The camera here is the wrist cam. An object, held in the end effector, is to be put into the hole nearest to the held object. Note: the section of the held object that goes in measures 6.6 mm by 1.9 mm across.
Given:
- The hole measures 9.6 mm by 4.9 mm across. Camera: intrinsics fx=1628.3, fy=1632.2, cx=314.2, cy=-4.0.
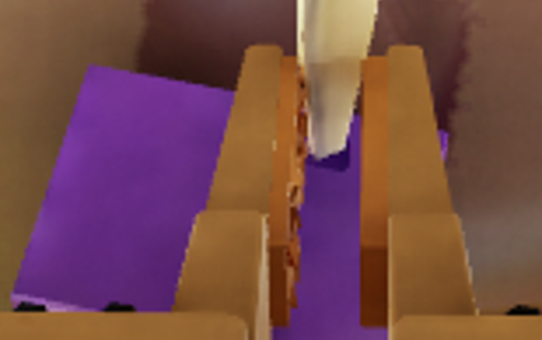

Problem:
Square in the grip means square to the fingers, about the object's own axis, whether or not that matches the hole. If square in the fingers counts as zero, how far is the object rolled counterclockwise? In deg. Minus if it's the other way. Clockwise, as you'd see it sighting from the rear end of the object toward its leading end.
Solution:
+26
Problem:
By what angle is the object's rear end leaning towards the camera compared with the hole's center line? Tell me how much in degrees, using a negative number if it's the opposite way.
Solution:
-2
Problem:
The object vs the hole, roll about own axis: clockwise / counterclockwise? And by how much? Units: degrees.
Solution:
37 degrees counterclockwise
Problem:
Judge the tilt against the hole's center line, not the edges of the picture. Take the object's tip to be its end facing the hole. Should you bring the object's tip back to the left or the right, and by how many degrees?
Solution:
The right, 2°
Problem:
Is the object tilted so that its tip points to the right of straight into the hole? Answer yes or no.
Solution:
no
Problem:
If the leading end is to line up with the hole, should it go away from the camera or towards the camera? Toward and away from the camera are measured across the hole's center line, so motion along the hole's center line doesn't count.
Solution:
away
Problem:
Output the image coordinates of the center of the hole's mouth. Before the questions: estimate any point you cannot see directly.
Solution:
[318, 151]
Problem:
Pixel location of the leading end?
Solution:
[327, 149]
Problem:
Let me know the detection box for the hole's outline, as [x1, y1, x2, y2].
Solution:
[281, 129, 354, 172]
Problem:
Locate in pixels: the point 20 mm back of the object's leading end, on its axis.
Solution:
[333, 68]
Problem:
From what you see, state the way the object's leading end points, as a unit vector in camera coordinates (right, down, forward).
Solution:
[-0.03, 0.57, 0.82]
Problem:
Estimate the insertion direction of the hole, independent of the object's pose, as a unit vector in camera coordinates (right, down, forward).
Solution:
[0.00, 0.55, 0.84]
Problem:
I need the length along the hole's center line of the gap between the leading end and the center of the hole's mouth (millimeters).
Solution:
16.5
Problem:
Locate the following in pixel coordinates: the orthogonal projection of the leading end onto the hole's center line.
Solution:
[318, 93]
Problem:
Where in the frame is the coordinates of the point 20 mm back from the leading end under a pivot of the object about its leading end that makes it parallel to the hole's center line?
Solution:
[328, 72]
